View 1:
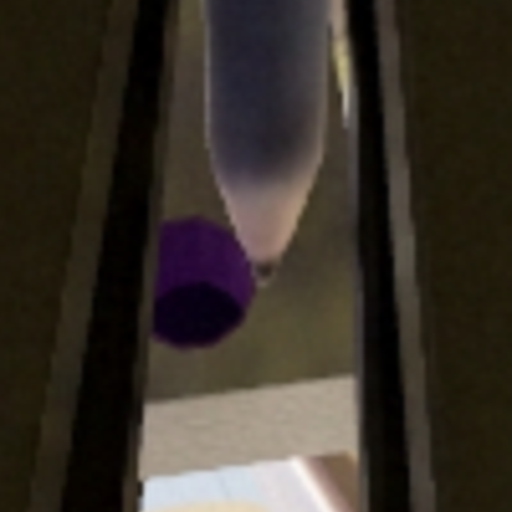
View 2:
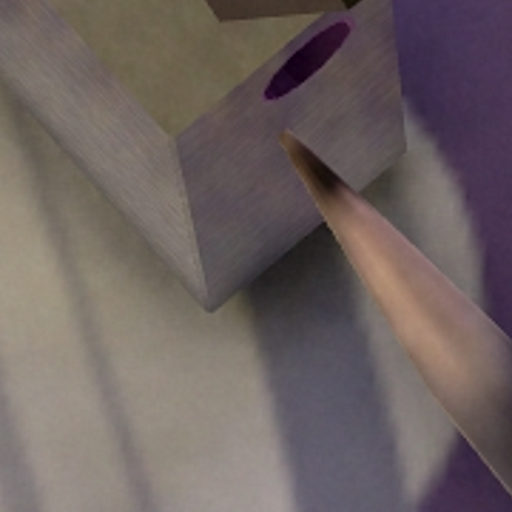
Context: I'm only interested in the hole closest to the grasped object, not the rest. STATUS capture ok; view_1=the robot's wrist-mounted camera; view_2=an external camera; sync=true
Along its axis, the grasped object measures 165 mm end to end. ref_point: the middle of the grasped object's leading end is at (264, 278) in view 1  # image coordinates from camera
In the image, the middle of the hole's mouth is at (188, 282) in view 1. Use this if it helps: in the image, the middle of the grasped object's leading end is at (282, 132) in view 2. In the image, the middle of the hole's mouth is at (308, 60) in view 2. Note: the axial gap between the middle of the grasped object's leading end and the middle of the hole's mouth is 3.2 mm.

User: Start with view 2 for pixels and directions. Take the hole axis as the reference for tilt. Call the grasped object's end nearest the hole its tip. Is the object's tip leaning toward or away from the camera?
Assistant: It's leaning toward the camera.

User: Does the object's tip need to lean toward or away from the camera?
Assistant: It needs to lean away from the camera.

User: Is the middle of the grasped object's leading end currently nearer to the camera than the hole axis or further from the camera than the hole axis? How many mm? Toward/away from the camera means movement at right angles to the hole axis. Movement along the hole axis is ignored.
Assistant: nearer, 1.8 mm

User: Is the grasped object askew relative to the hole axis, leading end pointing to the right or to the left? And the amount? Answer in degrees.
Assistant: right, 3 deg

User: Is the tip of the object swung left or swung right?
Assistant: It's swung right.

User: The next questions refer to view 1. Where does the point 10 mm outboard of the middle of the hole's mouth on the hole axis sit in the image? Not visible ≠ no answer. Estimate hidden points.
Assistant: (184, 256)

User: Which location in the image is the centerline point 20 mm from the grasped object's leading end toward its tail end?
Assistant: (265, 160)

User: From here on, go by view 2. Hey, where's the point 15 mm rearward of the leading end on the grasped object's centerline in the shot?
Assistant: (409, 290)

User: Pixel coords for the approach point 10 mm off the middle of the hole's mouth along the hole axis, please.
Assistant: (396, 157)

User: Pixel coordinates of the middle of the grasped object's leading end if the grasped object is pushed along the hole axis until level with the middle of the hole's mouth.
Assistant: (253, 101)

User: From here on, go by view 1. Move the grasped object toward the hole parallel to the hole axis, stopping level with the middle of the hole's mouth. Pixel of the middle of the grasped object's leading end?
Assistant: (264, 286)

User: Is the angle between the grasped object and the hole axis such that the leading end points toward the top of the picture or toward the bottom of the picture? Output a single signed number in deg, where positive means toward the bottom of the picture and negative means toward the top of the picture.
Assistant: 11
